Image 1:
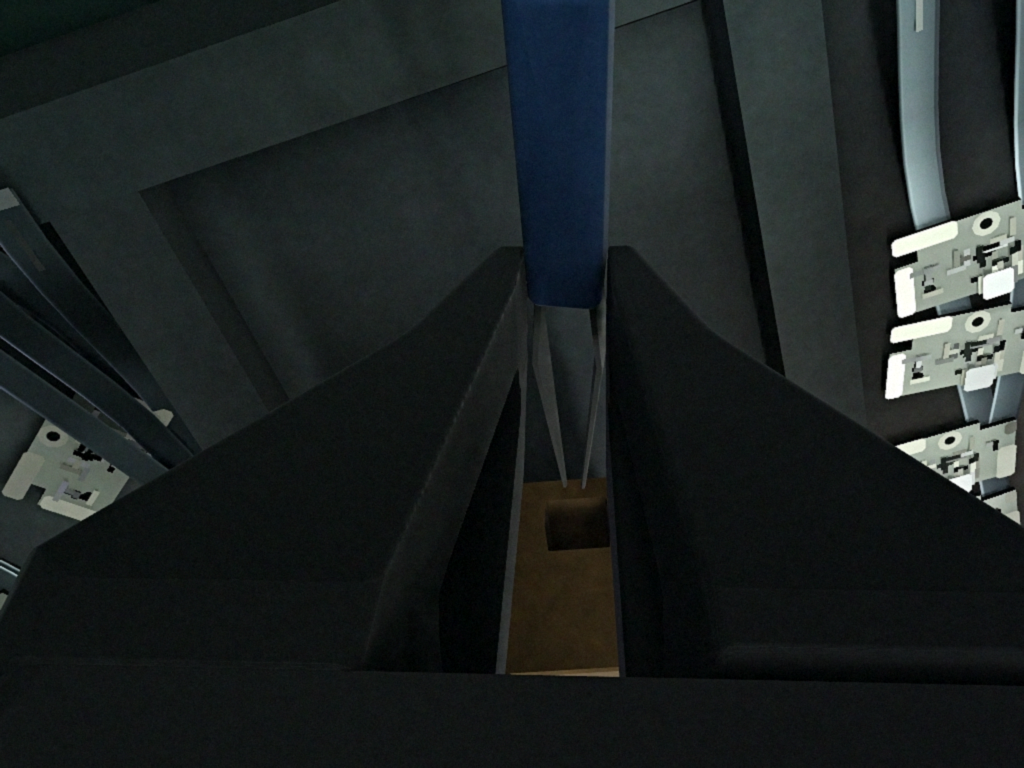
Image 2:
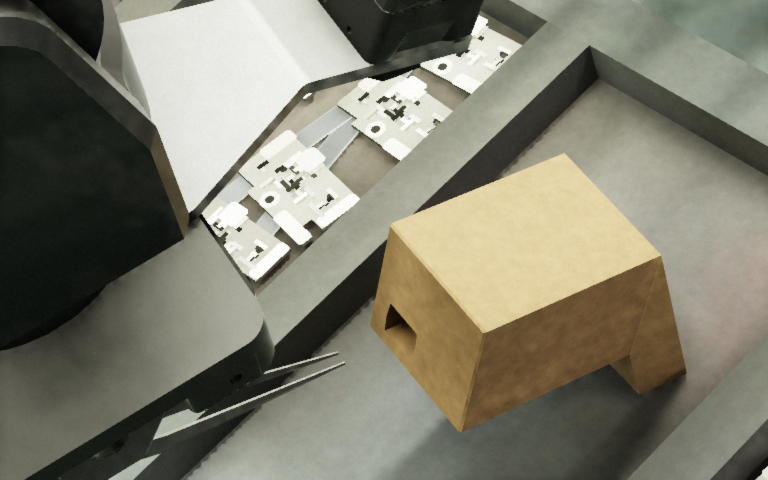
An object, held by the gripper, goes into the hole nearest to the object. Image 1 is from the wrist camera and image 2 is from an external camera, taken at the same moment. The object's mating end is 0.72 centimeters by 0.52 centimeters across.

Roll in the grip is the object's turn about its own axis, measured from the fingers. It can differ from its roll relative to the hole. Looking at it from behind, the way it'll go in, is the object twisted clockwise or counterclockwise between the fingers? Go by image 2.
clockwise

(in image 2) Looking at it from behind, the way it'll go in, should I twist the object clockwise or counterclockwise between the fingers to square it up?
counterclockwise

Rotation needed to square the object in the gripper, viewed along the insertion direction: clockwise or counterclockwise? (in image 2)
Counterclockwise

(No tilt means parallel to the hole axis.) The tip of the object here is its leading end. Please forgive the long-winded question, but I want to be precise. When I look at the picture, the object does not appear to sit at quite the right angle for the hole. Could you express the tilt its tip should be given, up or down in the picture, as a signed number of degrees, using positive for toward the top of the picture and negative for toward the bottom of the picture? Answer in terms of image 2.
+2°

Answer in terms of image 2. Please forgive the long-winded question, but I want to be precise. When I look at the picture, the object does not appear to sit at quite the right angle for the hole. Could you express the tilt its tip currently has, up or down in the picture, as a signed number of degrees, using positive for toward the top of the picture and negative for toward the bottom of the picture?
-2°

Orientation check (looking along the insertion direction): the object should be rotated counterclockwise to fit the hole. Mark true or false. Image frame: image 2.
True

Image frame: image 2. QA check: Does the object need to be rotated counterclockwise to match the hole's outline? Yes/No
Yes

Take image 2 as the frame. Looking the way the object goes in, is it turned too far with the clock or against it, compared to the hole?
With it
